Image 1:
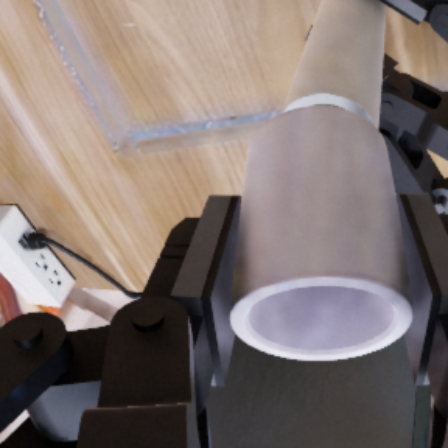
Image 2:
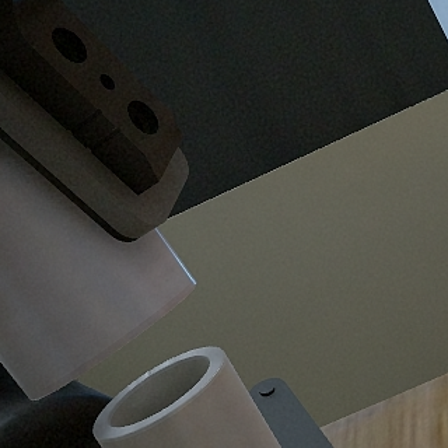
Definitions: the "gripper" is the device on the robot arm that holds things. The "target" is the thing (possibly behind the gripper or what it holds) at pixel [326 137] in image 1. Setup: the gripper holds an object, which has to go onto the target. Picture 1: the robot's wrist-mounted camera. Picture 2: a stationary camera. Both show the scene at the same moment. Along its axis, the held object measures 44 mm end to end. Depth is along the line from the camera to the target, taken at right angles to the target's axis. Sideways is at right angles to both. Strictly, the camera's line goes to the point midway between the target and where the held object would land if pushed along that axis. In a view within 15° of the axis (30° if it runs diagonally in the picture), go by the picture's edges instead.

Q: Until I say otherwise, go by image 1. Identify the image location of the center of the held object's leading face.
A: x=317, y=160

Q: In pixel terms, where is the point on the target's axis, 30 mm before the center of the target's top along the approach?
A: x=307, y=220

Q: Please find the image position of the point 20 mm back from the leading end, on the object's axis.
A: x=319, y=225

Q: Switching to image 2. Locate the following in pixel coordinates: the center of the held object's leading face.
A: x=117, y=339

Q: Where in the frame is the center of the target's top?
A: x=159, y=388

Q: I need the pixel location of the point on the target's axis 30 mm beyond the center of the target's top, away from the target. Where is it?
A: x=75, y=253

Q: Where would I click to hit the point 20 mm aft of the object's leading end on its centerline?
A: x=50, y=249

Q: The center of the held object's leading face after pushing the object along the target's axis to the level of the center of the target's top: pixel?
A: x=153, y=397

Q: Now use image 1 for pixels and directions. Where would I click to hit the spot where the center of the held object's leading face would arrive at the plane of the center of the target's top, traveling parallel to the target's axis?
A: x=324, y=128

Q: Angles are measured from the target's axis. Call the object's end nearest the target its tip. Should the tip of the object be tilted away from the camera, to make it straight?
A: Yes

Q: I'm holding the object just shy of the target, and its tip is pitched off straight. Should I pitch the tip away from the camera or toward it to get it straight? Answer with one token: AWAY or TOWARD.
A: AWAY

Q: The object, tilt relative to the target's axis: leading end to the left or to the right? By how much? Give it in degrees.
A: 10° left

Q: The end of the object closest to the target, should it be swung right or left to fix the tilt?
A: It should be swung right.

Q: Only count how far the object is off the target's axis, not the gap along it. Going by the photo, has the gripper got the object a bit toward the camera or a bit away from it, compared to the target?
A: A bit toward the camera, 2.8 mm.

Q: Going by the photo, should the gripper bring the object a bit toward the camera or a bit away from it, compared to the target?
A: A bit away from the camera, 2.8 mm.

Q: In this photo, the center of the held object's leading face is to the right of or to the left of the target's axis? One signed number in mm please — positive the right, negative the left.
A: -0.9

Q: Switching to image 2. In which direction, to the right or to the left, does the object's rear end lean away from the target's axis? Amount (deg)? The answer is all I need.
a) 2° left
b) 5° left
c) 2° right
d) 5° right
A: b
